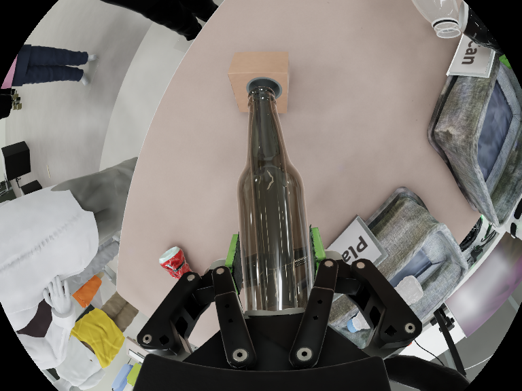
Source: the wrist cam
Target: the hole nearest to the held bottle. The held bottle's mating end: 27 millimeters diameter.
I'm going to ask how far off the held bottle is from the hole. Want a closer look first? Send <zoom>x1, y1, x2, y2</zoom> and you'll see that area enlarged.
<zoom>200, 20, 350, 170</zoom>
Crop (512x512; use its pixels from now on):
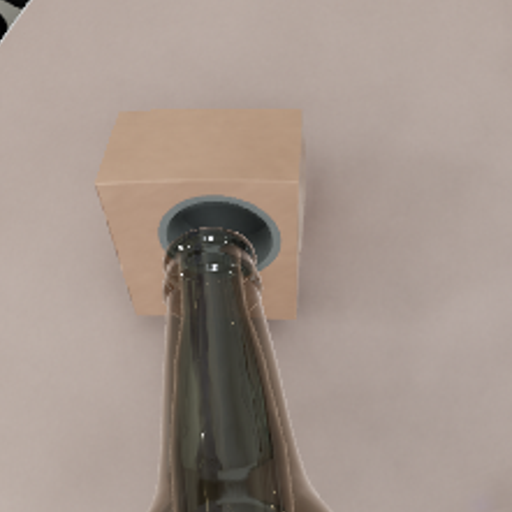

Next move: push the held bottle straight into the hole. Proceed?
No. Swing the held bottle's tail end 11° left, pivoting on its leading end. Move the held bottle 2 mm right and 2 mm towards the camera. Then push it straight in.
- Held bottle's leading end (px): (208, 254)
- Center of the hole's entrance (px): (219, 239)
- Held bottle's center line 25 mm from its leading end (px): (215, 325)
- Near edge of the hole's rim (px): (225, 201)
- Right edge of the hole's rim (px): (272, 247)
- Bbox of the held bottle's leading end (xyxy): [162, 224, 253, 281]
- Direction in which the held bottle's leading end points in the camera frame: [-0.08, -0.98, 0.18]
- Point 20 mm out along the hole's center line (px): (211, 291)
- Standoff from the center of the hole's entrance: 4 mm
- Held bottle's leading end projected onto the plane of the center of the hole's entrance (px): (210, 243)
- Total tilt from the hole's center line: 11°
